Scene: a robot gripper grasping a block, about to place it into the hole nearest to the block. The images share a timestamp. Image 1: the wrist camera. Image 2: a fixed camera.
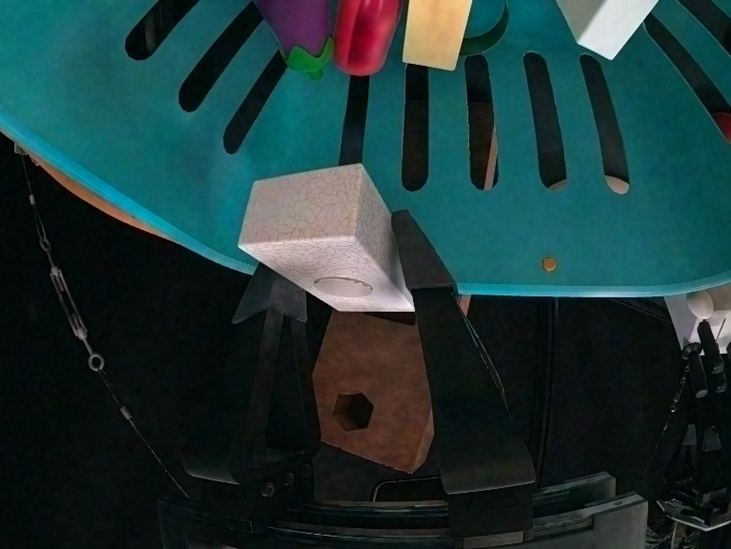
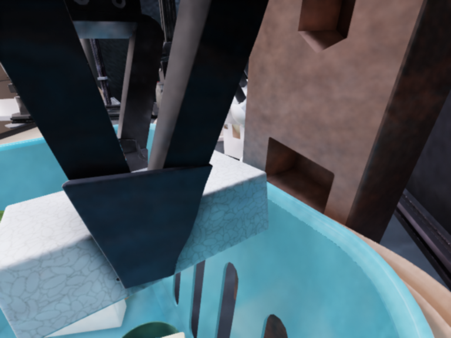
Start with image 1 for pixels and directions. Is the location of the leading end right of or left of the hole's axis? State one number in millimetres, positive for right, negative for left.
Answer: +3.2
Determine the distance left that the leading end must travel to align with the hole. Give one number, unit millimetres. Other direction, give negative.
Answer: +3.2
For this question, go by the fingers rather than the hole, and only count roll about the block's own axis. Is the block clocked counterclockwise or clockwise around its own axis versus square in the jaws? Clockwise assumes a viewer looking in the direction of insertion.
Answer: Clockwise
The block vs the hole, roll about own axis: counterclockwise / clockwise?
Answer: Counterclockwise
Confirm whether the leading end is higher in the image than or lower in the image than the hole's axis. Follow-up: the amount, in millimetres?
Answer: 3.0 mm lower
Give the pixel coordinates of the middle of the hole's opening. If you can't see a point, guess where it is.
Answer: (386, 297)
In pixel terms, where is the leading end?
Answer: (378, 287)
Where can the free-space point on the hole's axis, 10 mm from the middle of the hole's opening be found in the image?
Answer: (380, 291)
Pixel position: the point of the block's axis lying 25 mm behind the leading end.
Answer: (356, 266)
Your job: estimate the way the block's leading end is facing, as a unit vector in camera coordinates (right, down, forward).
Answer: [0.33, 0.33, 0.88]
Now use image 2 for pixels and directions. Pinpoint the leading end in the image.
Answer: (239, 185)
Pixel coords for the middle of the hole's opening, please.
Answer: (293, 176)
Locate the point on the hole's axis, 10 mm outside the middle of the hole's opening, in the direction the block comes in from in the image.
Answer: (274, 183)
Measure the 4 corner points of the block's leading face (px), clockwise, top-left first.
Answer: (213, 148), (267, 171), (270, 229), (219, 194)
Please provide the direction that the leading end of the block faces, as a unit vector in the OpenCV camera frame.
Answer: [0.85, -0.27, 0.46]
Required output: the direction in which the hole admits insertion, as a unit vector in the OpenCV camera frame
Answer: [0.85, -0.27, 0.46]
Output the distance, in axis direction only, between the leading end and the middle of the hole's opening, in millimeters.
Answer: 23.8
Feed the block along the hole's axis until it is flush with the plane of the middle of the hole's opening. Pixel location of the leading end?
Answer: (287, 167)
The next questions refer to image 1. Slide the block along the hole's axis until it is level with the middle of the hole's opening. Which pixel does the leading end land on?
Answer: (393, 302)
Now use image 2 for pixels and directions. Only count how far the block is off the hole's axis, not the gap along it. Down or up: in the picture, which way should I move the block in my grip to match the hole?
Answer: down
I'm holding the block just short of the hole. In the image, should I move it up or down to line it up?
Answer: down
